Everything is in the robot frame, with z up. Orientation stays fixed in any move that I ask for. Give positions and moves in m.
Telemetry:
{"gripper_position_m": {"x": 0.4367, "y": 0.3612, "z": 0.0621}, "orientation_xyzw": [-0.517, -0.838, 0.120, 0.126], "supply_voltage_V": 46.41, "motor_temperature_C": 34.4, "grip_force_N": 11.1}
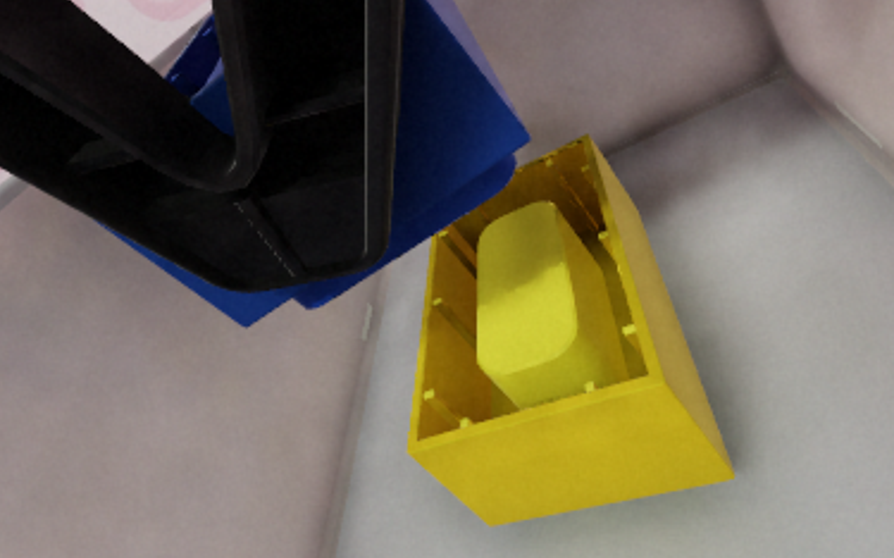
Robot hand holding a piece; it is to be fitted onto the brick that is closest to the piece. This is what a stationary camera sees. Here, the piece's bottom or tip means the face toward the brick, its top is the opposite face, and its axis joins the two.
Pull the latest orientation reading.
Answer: [-0.517, -0.838, 0.120, 0.126]
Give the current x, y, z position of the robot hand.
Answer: {"x": 0.4367, "y": 0.3612, "z": 0.0621}
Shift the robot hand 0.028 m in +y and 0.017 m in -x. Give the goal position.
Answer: {"x": 0.4197, "y": 0.3892, "z": 0.0621}
